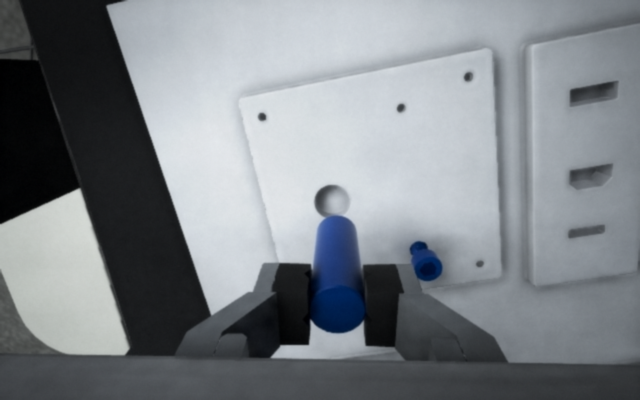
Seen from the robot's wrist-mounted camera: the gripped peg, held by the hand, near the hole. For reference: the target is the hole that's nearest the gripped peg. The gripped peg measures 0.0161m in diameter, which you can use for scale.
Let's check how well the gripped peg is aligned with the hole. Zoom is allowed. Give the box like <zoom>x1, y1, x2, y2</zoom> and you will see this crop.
<zoom>250, 130, 460, 340</zoom>
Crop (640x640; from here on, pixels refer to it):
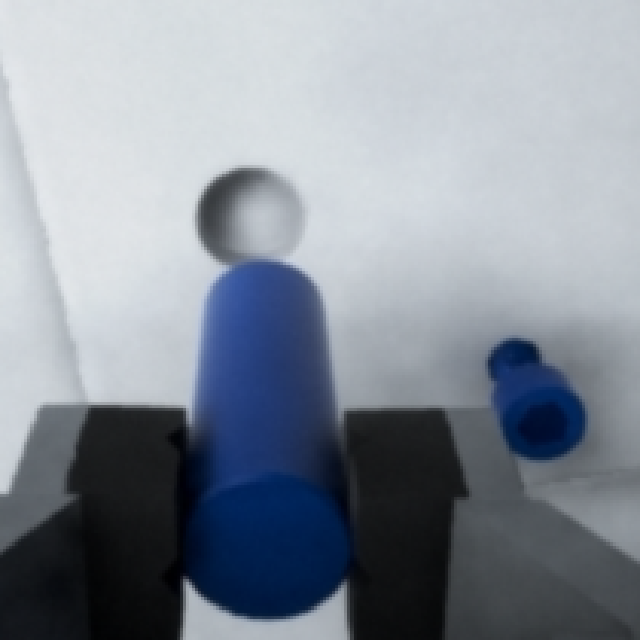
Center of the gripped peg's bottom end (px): (264, 315)
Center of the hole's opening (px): (251, 220)
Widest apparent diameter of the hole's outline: 109 px
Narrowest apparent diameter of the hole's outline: 103 px
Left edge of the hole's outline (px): (196, 220)
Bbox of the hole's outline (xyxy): [197, 168, 306, 270]
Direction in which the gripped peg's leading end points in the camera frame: [0.04, -0.35, 0.94]
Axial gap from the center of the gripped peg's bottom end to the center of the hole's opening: 31.3 mm
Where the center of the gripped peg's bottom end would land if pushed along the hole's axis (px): (262, 233)

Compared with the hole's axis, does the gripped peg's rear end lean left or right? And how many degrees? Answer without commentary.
0 degrees

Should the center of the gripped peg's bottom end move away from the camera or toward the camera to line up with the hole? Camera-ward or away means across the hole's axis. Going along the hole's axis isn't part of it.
Toward

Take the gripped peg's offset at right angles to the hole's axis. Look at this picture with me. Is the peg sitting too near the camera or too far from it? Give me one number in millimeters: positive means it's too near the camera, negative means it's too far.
-2.2 mm

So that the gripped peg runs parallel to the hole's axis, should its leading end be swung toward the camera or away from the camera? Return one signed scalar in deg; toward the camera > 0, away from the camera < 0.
-1
